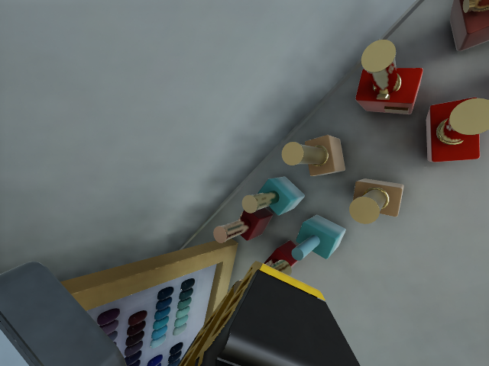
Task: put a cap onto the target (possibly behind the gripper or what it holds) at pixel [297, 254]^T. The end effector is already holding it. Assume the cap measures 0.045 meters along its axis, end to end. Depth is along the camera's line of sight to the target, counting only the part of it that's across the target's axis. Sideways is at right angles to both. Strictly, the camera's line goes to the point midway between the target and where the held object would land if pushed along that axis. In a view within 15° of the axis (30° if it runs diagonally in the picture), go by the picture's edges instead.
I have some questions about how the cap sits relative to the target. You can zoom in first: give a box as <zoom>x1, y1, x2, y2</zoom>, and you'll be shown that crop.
<zoom>240, 210, 340, 310</zoom>
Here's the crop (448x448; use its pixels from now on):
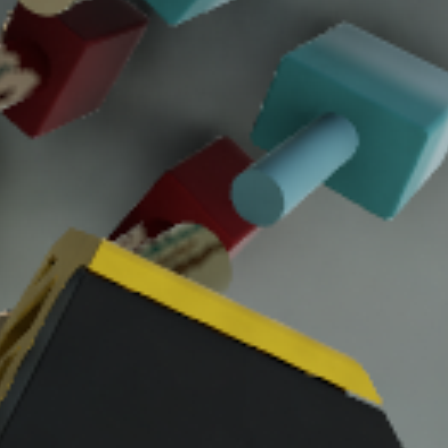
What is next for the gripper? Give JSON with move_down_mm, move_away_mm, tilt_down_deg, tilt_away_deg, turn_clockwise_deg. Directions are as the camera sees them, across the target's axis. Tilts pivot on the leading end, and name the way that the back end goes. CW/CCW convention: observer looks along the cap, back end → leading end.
{"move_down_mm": -1.7, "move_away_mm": -8.3, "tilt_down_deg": 4, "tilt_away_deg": 0, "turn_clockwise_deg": 0}
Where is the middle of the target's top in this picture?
(257, 198)
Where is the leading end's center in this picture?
(195, 263)
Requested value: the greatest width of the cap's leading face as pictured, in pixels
86
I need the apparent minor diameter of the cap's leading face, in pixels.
65
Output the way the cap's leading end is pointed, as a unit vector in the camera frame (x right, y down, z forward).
[0.62, -0.02, 0.79]
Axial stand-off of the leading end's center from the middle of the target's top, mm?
13.4 mm
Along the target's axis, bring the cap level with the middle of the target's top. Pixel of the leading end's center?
(230, 233)
